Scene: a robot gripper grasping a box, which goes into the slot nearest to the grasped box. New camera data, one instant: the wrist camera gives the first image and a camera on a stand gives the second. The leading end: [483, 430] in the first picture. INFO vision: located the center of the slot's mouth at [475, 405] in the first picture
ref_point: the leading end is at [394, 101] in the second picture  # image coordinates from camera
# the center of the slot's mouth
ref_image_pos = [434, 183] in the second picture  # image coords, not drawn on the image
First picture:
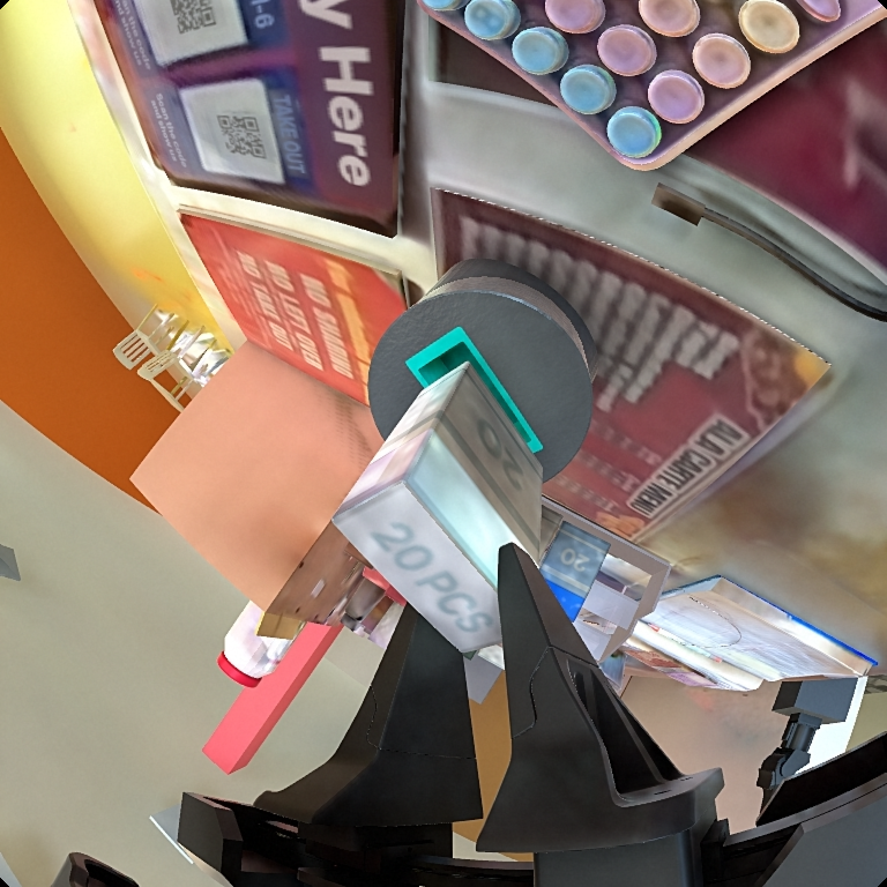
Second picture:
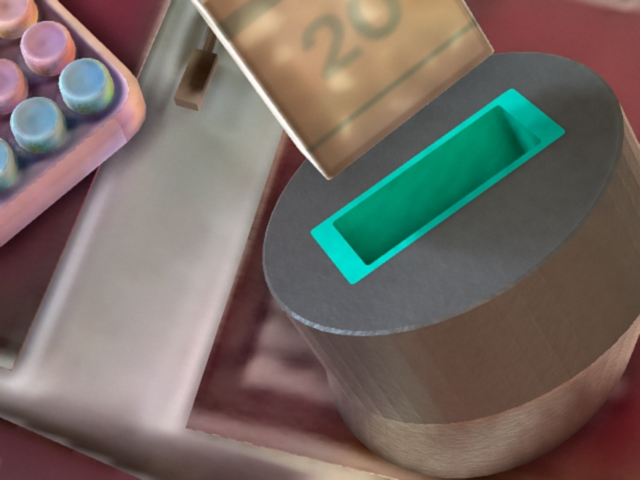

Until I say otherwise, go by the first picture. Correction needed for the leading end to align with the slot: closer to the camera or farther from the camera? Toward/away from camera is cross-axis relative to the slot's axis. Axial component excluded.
farther

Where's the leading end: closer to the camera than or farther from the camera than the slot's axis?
closer

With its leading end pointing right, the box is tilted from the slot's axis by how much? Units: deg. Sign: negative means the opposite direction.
0

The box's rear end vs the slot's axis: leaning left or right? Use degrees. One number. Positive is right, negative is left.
0

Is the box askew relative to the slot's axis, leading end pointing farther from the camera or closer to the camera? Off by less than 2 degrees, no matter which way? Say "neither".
farther

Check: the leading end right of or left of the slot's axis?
right

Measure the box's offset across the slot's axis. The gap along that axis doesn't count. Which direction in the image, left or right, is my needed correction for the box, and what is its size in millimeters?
Left, 6.5 mm

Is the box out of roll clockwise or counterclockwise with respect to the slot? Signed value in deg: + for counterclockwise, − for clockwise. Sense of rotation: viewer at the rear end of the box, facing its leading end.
1
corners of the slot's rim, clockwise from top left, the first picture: [417, 369], [462, 340], [532, 440], [486, 462]
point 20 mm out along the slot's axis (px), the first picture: [468, 426]
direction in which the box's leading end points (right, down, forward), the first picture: [0.21, -0.46, 0.86]
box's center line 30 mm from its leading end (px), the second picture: [337, 15]
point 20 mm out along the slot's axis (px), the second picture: [402, 129]
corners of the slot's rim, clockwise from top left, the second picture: [331, 223], [498, 104], [542, 141], [367, 266]
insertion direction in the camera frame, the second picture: [0.46, 0.68, 0.57]
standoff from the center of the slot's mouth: 24.4 mm
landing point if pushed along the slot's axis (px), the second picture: [433, 166]
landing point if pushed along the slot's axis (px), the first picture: [491, 404]

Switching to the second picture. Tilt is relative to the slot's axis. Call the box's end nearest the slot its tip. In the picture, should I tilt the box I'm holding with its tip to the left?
Yes

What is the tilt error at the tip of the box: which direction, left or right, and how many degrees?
Right, 3°

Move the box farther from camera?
No

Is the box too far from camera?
Yes
